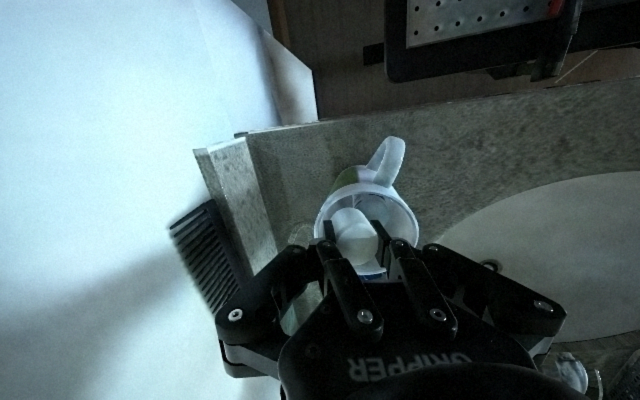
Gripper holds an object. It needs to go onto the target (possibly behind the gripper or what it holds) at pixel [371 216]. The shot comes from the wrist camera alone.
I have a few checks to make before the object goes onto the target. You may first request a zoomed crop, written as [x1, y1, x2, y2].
[280, 170, 420, 310]
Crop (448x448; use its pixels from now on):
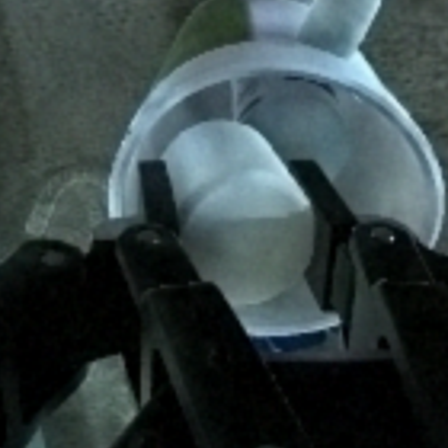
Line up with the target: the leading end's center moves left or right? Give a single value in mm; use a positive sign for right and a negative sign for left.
22
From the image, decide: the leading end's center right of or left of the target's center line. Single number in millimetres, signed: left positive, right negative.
22
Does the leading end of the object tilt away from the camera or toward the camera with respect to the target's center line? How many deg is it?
10° away
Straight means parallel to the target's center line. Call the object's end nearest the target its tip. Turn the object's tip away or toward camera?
toward
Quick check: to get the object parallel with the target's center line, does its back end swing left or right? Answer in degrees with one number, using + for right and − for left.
-11
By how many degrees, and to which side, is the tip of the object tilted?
11° to the left
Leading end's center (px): (216, 176)
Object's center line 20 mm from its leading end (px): (229, 205)
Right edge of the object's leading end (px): (277, 169)
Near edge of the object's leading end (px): (209, 119)
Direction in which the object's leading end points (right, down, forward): [-0.02, -0.25, 0.97]
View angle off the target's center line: 30°
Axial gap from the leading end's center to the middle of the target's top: 17 mm
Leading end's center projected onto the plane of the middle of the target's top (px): (217, 148)
